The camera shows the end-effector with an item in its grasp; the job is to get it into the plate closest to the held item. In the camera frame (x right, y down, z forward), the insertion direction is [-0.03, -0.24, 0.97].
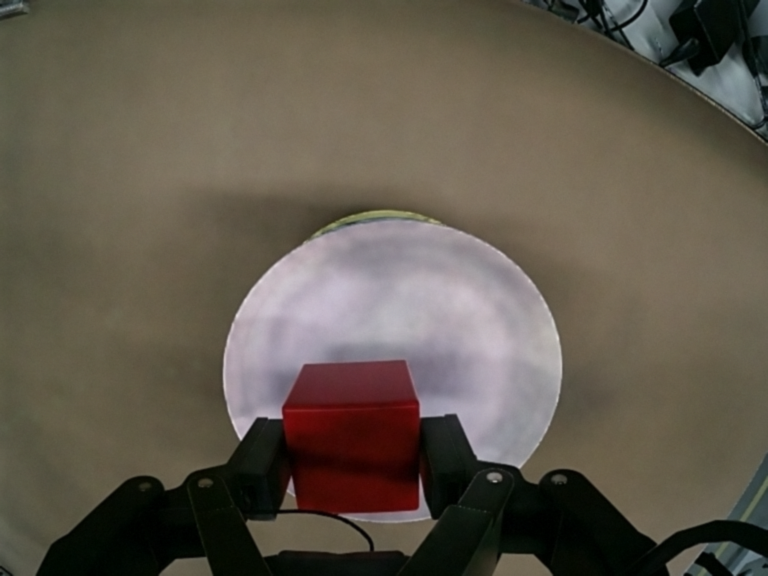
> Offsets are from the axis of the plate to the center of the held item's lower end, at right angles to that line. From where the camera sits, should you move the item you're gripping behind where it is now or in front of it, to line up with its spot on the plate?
Behind
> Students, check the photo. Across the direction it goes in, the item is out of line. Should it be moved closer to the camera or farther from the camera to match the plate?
Farther
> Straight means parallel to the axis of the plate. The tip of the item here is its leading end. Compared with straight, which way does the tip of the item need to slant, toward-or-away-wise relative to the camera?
Toward the camera
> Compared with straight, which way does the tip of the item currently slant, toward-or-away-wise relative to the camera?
Away from the camera
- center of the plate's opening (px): (394, 399)
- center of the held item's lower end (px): (357, 409)
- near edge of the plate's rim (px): (393, 222)
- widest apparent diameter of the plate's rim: 331 px
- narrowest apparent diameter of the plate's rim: 292 px
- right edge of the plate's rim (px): (555, 387)
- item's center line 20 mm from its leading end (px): (356, 428)
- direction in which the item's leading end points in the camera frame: [-0.04, -0.13, 0.99]
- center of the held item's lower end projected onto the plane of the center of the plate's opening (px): (358, 393)
